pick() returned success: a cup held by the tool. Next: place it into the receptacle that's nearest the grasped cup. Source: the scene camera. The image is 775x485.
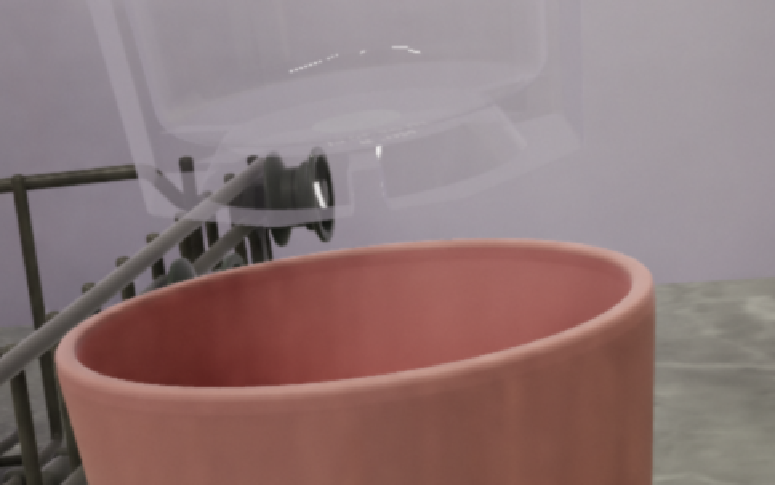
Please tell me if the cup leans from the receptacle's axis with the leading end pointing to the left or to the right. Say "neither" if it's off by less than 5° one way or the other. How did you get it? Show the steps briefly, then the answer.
Leading end at (363, 163)
20 mm back along its center line: (342, 26)
If it were straight, that would be at (345, 25)
The difference has a component of 3.3 px to the left
At about 7.07 px/mm, that's 3.3 / 7.07 = 0.5 mm
Its back end leans asin(0.5 / 20) = 1° that way, so its leading end points to the right
Answer: neither
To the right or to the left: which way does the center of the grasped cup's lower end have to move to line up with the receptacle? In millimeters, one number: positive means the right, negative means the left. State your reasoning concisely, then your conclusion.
Leading end at (363, 163), receptacle at (351, 306)
Gap along the axis ≈ 21.1 mm
Pushed straight in, it lands at (381, 305)
Its miss has a component of 29.4 px to the right
Scale that way ≈ 6.83 px/mm
Offset = 29.4 / 6.83 = 4.3 mm
Answer: -4.3
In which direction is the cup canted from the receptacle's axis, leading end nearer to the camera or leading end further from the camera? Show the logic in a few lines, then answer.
If it were straight, the cup would be seen about 81° from end-on
It's seen about 77° from end-on
Its back end leans 81 - 77 = 4° nearer to the camera, so its leading end points further from the camera
Answer: Further
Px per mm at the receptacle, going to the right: 6.8
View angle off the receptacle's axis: 77°
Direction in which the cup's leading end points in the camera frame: [0.15, 0.95, 0.28]
